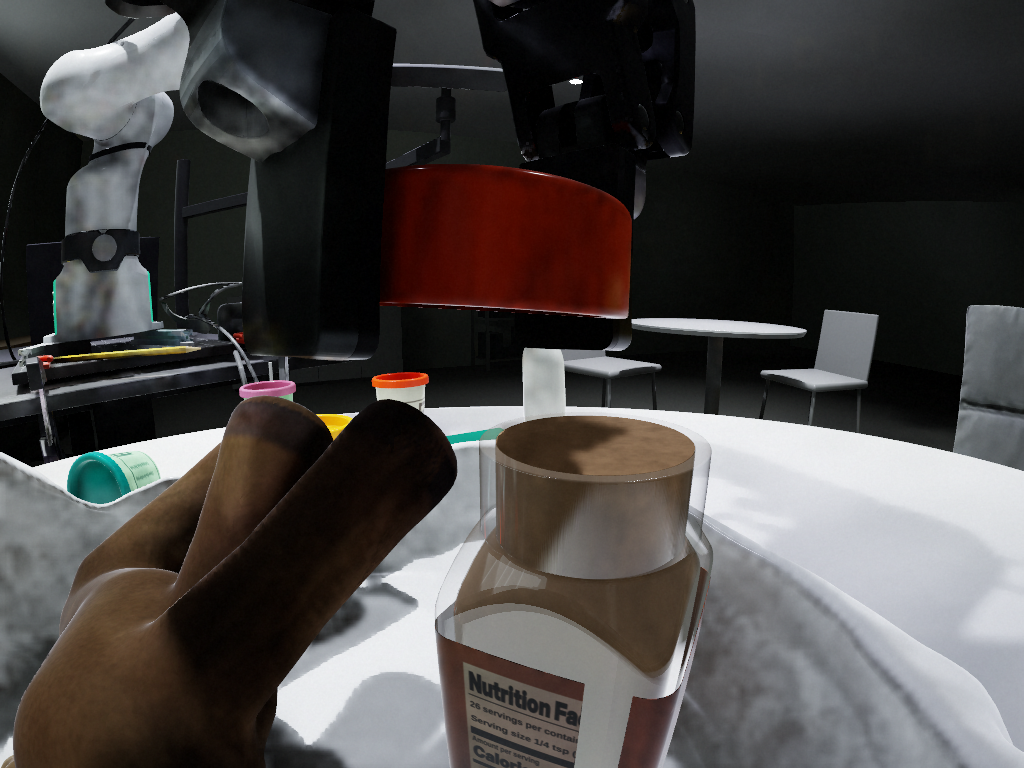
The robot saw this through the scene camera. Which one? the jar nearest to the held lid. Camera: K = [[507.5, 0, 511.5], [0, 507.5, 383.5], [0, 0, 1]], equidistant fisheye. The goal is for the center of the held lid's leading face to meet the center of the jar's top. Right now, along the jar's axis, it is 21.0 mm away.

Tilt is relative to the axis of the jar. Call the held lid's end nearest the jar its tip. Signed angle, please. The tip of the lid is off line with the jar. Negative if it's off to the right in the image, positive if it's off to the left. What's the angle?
4°

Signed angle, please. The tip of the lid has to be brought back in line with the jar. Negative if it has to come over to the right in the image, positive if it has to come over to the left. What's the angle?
-4°

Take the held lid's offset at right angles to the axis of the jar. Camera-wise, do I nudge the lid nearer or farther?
farther

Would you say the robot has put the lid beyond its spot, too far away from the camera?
No

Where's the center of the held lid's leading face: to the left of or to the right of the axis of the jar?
left

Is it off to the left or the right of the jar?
left

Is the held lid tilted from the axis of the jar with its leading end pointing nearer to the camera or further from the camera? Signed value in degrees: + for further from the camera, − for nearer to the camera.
-3
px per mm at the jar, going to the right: 6.1
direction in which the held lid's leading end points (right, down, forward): [-0.06, 0.99, 0.13]
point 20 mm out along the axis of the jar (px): (599, 314)
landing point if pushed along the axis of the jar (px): (475, 449)
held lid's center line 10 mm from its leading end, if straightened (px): (473, 239)
